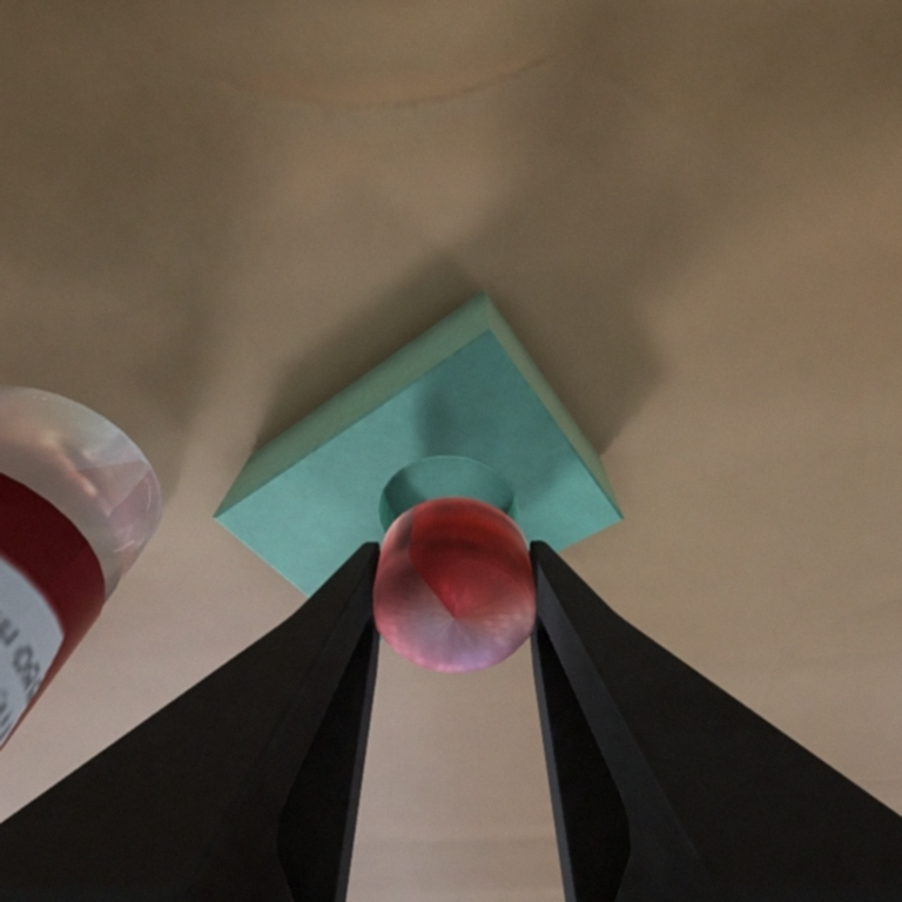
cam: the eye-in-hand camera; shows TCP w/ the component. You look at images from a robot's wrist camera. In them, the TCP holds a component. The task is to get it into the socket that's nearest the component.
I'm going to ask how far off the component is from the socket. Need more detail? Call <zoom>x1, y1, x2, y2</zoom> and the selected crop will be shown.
<zoom>320, 440, 620, 740</zoom>
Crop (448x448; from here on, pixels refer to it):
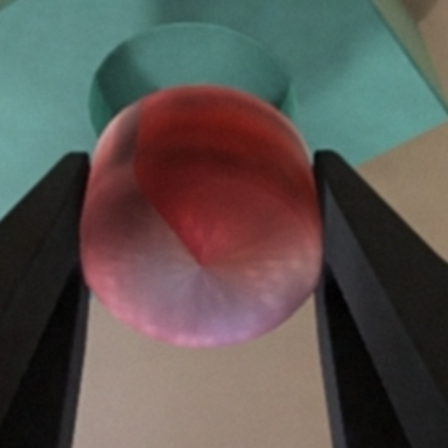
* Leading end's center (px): (202, 179)
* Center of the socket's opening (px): (192, 111)
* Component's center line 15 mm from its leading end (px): (202, 254)
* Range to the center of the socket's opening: 13.3 cm
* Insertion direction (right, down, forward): [0.01, -0.52, 0.85]
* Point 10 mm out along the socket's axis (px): (191, 152)
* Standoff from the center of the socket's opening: 16.0 mm
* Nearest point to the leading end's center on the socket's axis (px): (190, 180)
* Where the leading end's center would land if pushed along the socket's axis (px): (203, 110)
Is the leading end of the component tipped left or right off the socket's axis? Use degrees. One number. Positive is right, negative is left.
-0.5
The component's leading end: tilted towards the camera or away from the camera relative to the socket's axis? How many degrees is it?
Away, 3.8 deg
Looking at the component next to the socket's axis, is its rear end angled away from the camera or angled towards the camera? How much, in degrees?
Towards, 3.8 deg
